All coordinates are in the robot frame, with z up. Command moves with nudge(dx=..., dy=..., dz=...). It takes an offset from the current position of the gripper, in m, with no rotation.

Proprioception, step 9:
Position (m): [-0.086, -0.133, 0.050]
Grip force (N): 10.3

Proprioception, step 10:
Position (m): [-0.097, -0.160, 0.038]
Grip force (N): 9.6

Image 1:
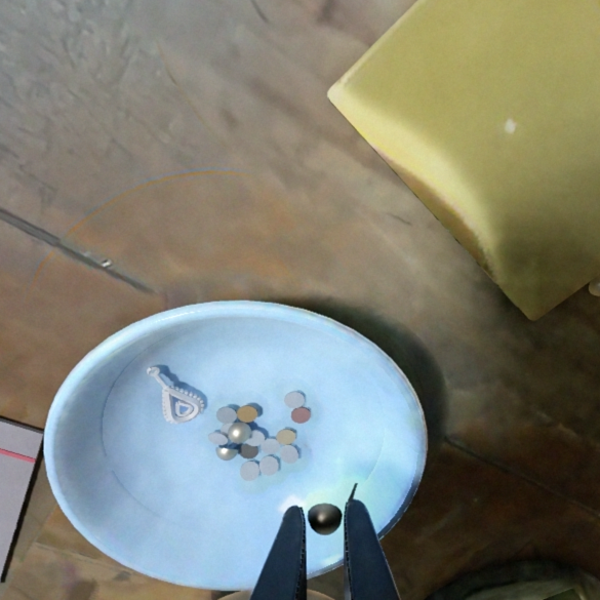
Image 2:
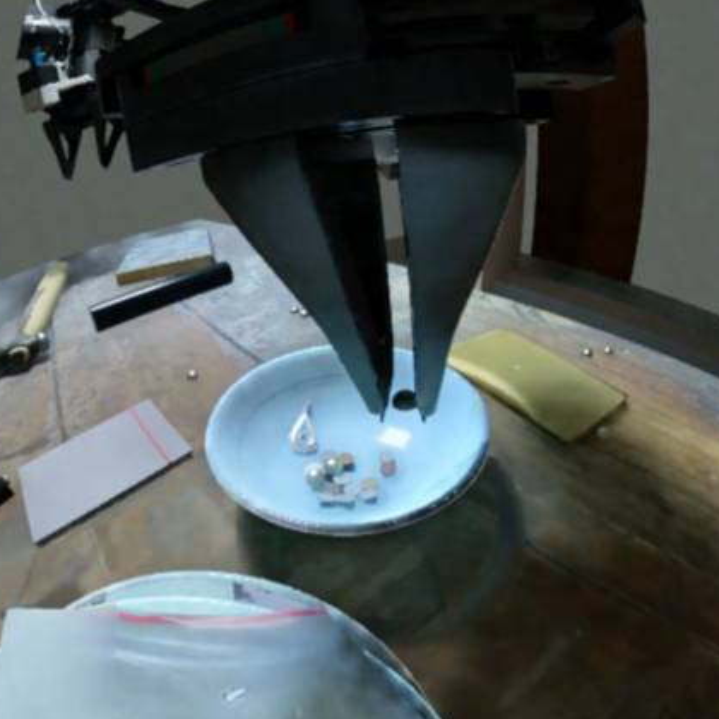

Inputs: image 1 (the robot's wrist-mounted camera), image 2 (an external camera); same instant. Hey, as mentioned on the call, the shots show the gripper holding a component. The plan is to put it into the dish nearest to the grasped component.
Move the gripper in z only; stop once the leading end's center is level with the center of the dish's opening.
nudge(dx=0.000, dy=0.000, dz=-0.009)

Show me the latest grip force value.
9.6 N
